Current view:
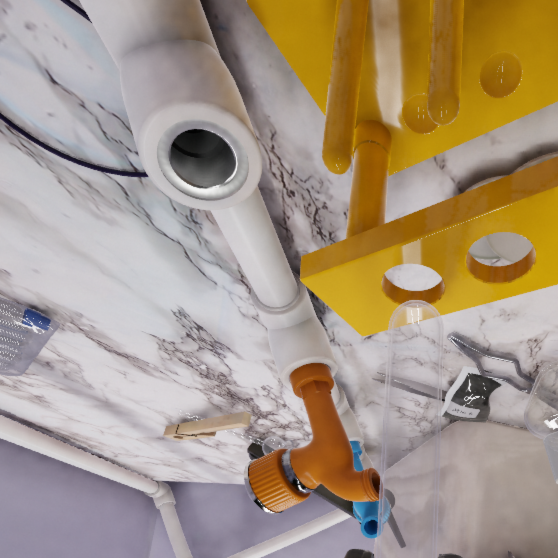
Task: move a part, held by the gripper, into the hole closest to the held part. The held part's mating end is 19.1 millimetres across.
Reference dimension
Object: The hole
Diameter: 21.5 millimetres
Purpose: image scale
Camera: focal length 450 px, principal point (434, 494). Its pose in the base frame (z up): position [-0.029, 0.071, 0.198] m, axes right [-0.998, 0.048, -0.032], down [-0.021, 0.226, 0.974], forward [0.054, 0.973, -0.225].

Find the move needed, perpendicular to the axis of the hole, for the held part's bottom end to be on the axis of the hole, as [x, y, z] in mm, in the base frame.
[1.5, -3.1, 0.0]

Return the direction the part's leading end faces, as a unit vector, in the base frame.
[-0.01, -0.07, -1.00]

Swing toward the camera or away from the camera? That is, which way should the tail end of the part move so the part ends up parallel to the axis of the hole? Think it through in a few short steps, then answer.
Leading end at (417, 304)
50 mm back along its center line: (411, 440)
If it were straight, that would be at (411, 437)
The difference has a component of 3.5 px away from the camera
At about 1.02 px/mm, that's 3.5 / 1.02 = 3.4 mm
Its tail end leans asin(3.4 / 50) = 4° that way, so its leading end points toward the camera
So: Toward

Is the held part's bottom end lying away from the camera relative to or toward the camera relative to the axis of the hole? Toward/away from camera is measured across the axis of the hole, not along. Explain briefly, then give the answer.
Leading end at (417, 304), hole at (412, 287)
Gap along the axis ≈ 4.7 mm
Pushed straight in, it lands at (417, 293)
Its miss has a component of 5.5 px away from the camera
Scale that way ≈ 1.87 px/mm
Offset = 5.5 / 1.87 = 2.9 mm
So: Away

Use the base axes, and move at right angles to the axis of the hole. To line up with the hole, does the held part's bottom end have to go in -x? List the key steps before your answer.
Move right ≈ -1.9 mm, along [-0.99, 0.12, 0.00]
Move away from the camera ≈ -2.9 mm, along [0.12, 0.99, 0.00]
x: -1.9 × -0.99 + -2.9 × 0.12 = 1.5 mm
So: No

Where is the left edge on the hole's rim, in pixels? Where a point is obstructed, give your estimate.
(381, 284)

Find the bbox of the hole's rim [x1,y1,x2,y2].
[381, 264, 443, 306]

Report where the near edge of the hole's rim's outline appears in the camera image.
(413, 264)

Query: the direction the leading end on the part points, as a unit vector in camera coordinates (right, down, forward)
[0.03, -0.99, 0.16]

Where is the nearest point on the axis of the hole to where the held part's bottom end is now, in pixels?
(412, 298)

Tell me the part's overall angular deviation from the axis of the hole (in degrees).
4 degrees
